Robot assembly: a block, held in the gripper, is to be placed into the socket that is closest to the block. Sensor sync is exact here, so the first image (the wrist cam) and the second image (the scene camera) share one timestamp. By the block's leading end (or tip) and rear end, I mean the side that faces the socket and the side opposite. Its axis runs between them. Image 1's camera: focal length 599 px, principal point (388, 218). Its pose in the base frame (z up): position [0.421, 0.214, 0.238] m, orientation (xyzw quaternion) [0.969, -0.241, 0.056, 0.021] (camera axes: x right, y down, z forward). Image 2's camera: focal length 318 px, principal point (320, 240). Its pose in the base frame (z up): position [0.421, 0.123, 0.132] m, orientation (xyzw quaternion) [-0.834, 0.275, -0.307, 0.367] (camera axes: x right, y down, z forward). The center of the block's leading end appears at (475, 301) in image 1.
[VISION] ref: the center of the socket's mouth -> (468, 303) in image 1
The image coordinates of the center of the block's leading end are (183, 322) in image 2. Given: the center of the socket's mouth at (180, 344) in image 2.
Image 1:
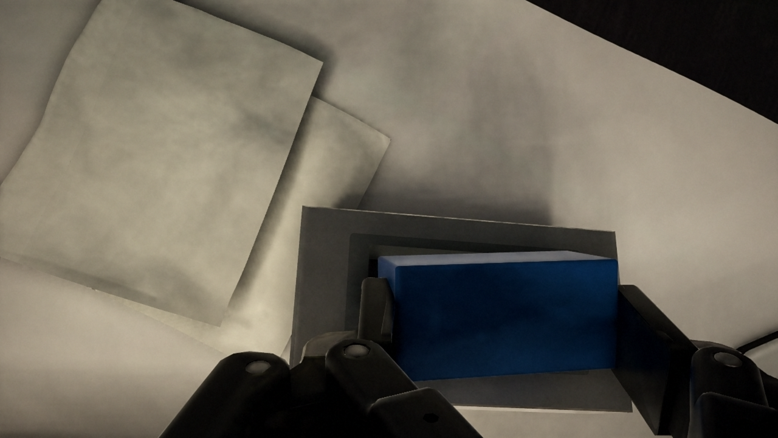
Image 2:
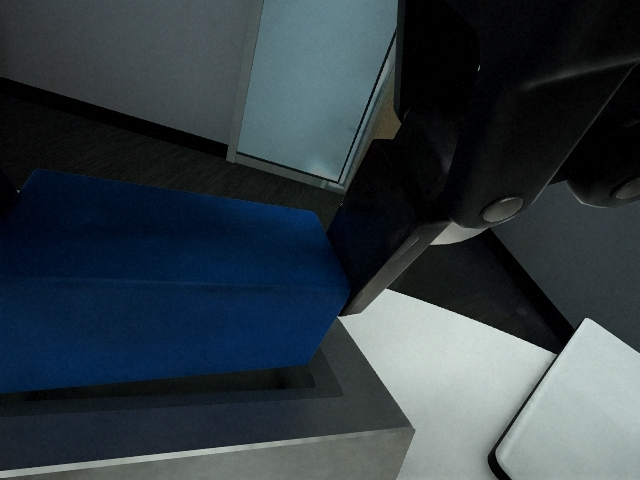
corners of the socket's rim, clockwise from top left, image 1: (369, 244), (562, 258), (569, 363), (364, 353)
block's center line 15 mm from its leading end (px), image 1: (492, 310)
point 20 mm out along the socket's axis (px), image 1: (489, 290)
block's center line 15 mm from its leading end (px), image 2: (193, 279)
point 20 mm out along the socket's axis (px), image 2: (190, 271)
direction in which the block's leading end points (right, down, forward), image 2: [-0.37, 0.76, 0.54]
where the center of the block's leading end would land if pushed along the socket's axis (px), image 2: (180, 345)
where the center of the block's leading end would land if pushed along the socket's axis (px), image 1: (469, 305)
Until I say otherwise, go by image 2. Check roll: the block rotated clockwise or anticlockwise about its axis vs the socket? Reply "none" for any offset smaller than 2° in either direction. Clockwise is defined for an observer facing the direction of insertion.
anticlockwise
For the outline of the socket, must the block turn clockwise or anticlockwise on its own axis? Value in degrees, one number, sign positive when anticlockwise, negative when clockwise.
-6
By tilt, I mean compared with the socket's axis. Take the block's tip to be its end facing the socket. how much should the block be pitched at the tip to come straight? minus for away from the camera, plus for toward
+21°
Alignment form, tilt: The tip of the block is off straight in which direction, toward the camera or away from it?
The tip is off straight by 21° away from the camera.
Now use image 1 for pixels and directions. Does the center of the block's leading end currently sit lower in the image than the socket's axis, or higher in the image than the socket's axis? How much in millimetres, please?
0.5 mm lower
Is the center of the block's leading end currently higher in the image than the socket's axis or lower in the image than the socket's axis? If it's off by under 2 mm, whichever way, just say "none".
none
